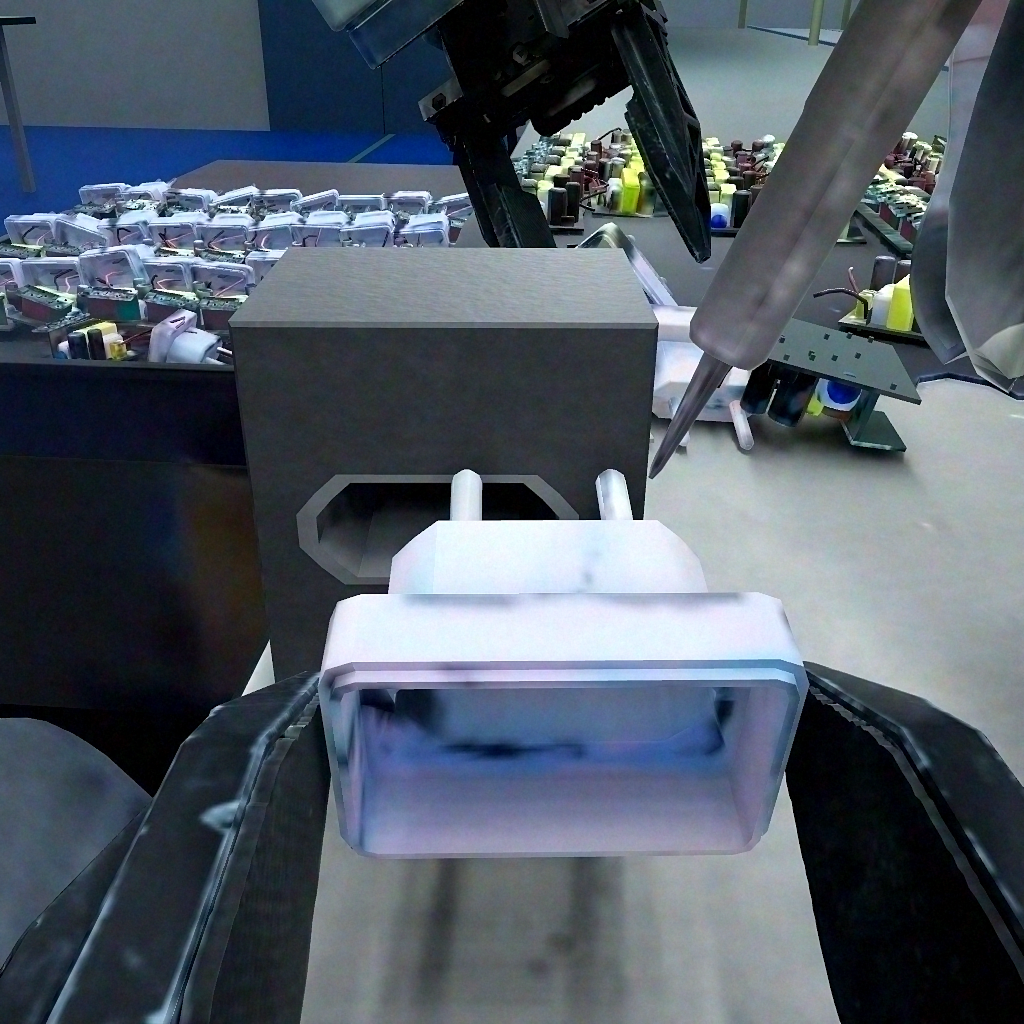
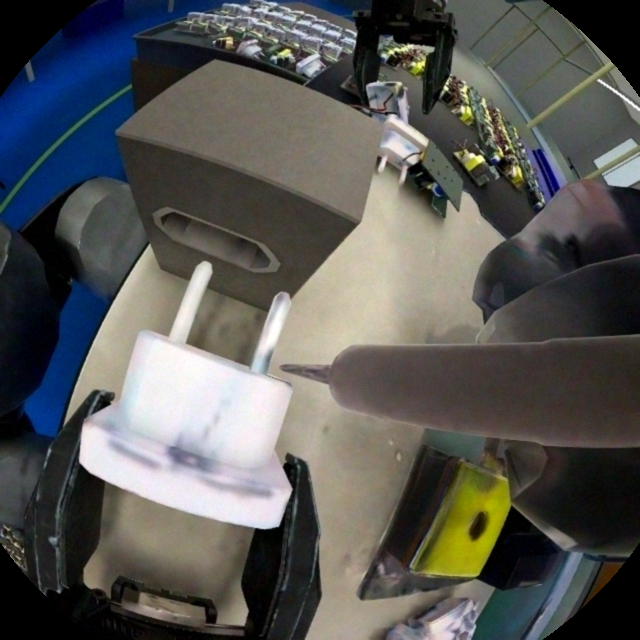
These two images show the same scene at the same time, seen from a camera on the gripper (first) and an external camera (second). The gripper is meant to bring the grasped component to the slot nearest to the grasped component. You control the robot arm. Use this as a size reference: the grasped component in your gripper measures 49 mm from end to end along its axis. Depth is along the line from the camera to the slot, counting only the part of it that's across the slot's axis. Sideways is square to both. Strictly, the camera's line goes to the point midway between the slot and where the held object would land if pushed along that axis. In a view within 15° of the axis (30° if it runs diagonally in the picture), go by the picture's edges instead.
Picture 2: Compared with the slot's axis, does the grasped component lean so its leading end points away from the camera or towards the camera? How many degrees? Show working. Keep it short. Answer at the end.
If it were straight, the grasped component would be seen about 67° from end-on
It's seen about 77° from end-on
Its tail end leans 77 - 67 = 10° away from the camera, so its leading end points towards the camera
Answer: towards, 10 degrees

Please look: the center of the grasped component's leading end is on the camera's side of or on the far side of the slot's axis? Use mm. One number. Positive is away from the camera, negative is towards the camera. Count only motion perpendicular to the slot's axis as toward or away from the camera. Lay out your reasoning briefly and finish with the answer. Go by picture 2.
Picture 2: leading end at (246, 277), slot at (213, 241)
Picture 1: leading end at (538, 475), slot at (438, 531)
Let g be the gap along the axis, d the offset away from picture 2's camera, and s the offset to the right in picture 2
s ≈ 11.7 mm
In picture 2 it looks 3.6 mm out along the axis: 0.89 g + 0.45 d - 0.04 s = 3.6
In picture 1 it looks -8.8 mm out along the axis: 0.49 g + 0.87 d + 0.03 s = -8.8
Solving: g = 13.8 mm, d = -18.3 mm
Answer: -18.3

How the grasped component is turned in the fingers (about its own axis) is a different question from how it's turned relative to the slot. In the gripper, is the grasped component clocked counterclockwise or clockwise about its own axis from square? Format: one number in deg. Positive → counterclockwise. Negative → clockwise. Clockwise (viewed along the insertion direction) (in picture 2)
2

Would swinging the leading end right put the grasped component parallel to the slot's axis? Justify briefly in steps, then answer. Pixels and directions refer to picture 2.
Leading end at (246, 277)
30 mm back along its center line: (201, 407)
If it were straight, that would be at (197, 410)
The difference has a component of 5.3 px right
At about 4.75 px/mm, that's 5.3 / 4.75 = 1.1 mm
Its tail end leans asin(1.1 / 30) = 2° that way, so its leading end points left
Answer: yes

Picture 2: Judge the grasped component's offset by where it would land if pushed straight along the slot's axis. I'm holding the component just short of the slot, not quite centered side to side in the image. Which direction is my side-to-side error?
Rightward.
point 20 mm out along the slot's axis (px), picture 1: (430, 603)
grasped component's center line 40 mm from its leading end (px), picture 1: (555, 706)
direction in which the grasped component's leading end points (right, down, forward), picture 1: [-0.02, -0.61, 0.79]
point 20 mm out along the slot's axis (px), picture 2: (183, 301)
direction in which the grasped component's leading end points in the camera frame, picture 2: [0.31, -0.93, 0.18]
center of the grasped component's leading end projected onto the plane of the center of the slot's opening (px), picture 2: (267, 230)
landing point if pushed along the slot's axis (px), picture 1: (535, 434)

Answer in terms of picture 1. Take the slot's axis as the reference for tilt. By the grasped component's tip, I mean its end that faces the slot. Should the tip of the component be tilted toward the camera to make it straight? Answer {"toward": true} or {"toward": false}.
{"toward": false}

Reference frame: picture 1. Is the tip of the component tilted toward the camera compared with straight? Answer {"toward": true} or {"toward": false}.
{"toward": true}
